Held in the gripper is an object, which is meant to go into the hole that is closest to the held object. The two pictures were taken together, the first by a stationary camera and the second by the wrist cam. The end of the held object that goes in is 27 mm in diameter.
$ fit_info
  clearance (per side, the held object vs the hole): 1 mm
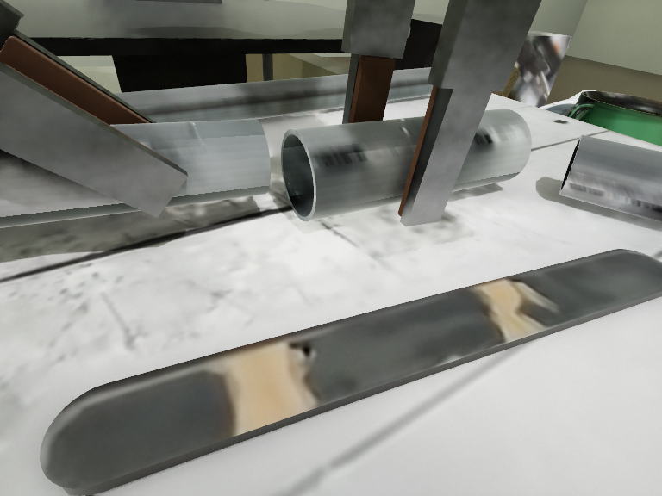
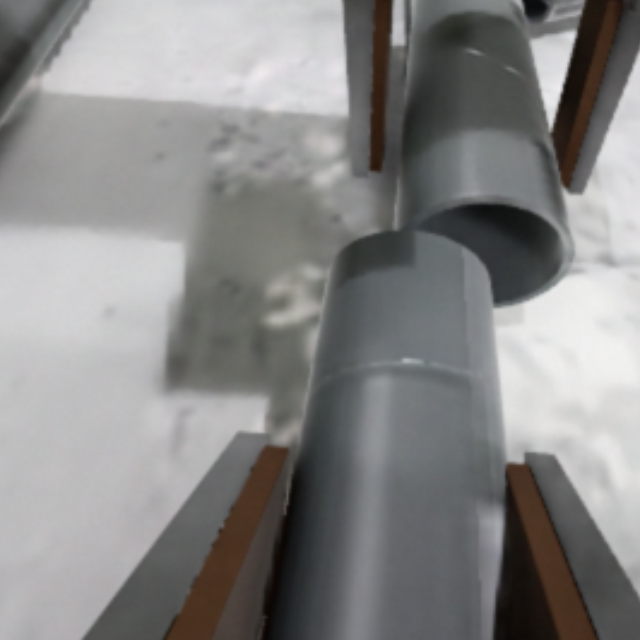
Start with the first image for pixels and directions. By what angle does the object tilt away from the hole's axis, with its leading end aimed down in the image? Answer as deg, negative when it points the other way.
+3
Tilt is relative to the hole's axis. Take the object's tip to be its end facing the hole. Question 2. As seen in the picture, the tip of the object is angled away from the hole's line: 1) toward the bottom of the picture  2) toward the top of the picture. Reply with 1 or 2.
1
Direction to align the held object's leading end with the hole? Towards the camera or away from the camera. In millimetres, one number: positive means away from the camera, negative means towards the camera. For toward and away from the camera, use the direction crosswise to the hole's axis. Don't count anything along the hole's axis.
-10.3
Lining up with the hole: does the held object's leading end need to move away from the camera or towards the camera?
towards
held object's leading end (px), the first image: [259, 157]
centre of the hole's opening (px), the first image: [298, 176]
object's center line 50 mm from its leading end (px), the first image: [103, 170]
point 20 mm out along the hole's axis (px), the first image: [243, 186]
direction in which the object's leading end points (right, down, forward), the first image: [0.89, -0.18, 0.41]
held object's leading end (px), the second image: [408, 286]
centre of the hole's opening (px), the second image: [482, 256]
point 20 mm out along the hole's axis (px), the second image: [487, 358]
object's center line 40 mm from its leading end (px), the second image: [387, 576]
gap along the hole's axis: 9.9 mm
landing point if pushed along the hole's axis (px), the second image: [411, 239]
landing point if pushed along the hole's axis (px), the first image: [284, 154]
